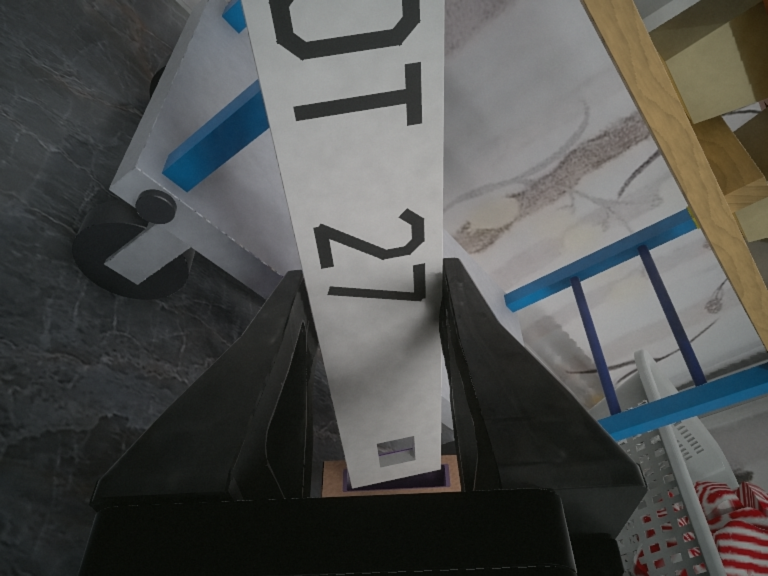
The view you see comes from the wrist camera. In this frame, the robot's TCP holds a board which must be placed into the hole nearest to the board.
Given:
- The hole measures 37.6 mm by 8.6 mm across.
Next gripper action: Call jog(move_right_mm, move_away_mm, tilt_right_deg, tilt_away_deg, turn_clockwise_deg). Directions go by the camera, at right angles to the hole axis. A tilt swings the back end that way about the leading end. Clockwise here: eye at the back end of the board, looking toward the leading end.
jog(0.0, 0.2, -1, -1, 10)
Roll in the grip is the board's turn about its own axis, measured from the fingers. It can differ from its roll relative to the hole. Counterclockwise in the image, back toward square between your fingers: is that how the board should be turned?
No
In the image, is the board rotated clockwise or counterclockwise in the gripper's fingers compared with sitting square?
counterclockwise
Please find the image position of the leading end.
[395, 473]
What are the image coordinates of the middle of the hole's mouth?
[396, 477]
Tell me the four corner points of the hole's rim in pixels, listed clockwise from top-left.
[347, 469], [444, 464], [446, 486], [346, 490]
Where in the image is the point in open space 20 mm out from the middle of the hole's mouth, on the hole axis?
[392, 452]
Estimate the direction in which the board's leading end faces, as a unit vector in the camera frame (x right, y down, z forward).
[0.06, 0.69, 0.72]
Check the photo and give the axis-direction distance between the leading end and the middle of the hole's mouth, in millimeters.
4 mm
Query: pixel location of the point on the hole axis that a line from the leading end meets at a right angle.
[395, 472]
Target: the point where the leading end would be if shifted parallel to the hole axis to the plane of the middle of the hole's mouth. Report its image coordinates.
[396, 478]
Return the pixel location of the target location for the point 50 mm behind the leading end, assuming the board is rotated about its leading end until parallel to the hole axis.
[385, 401]
